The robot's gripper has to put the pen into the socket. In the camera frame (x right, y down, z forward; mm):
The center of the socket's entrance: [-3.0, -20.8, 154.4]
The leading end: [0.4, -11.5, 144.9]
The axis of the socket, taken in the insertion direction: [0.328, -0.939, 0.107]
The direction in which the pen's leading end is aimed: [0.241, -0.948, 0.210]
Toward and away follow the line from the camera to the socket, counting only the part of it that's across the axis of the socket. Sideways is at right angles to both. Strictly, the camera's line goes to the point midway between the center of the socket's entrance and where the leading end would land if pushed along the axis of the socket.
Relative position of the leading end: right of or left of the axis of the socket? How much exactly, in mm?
6 mm right
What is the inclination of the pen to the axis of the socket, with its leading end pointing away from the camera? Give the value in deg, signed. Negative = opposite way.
6
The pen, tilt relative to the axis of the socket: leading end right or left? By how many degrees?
5° left
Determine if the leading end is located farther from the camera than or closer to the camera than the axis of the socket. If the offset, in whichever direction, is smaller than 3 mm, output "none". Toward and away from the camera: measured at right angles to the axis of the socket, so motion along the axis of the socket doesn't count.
Closer
